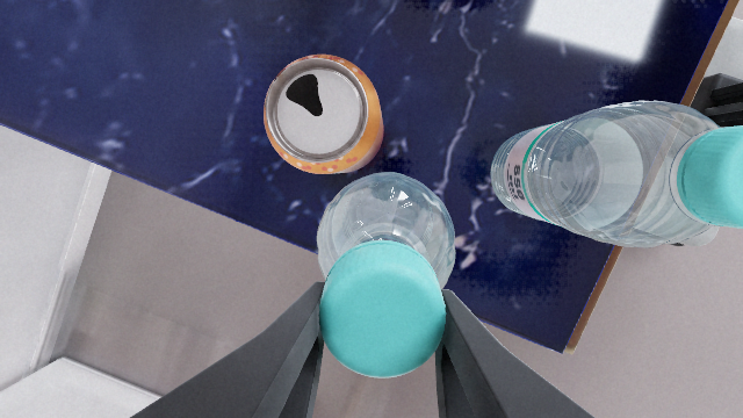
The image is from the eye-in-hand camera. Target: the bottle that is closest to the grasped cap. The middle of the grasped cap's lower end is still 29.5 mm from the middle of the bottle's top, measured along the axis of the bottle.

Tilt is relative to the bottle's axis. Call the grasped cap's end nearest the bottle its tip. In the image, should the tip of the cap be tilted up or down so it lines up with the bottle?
down

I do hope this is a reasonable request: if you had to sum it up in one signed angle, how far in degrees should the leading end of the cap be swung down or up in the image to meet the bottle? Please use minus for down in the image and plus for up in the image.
-7°
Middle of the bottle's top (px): (383, 269)
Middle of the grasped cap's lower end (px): (381, 295)
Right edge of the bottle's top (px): (431, 270)
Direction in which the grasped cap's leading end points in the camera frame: [0.02, -0.20, 0.98]
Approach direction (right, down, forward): [0.05, -0.09, 0.99]
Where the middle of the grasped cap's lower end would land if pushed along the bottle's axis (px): (383, 269)
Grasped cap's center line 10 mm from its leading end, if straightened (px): (380, 307)
